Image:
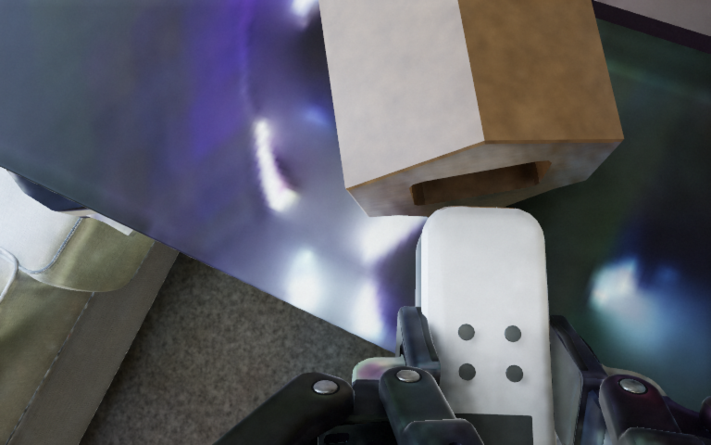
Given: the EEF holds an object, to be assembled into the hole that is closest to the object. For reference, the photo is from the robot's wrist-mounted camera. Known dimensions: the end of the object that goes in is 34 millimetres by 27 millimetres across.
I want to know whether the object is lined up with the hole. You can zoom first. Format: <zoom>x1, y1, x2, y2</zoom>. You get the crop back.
<zoom>271, 5, 711, 445</zoom>
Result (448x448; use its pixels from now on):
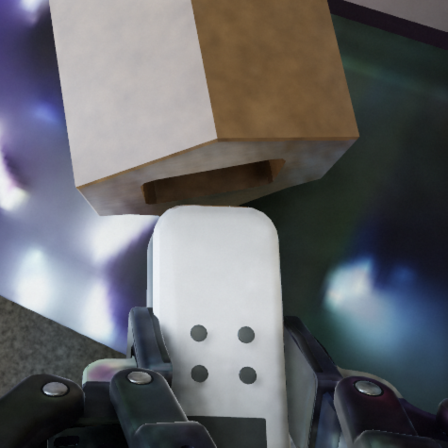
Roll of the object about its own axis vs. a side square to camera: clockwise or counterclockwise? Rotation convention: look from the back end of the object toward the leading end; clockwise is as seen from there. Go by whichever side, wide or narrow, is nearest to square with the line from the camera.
clockwise
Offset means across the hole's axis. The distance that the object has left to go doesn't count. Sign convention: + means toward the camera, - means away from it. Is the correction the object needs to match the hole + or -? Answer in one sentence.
The correction is +.
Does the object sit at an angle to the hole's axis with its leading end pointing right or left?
right
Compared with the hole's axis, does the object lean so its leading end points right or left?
right
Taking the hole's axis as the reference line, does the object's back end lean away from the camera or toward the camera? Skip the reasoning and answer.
toward
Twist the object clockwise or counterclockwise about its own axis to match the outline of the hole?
counterclockwise
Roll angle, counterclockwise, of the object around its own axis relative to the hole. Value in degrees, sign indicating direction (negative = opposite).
-9
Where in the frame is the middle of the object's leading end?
(208, 215)
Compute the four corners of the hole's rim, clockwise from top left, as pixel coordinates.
(139, 182), (288, 156), (271, 184), (146, 205)
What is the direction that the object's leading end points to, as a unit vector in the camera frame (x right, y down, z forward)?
[0.03, -0.96, 0.29]
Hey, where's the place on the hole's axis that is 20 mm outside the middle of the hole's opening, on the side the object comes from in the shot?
(223, 253)
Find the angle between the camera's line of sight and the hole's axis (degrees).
78
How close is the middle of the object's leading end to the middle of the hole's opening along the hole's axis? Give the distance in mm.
7 mm
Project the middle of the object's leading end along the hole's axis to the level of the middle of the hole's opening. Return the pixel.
(204, 192)
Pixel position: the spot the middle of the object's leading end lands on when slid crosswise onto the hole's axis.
(214, 208)
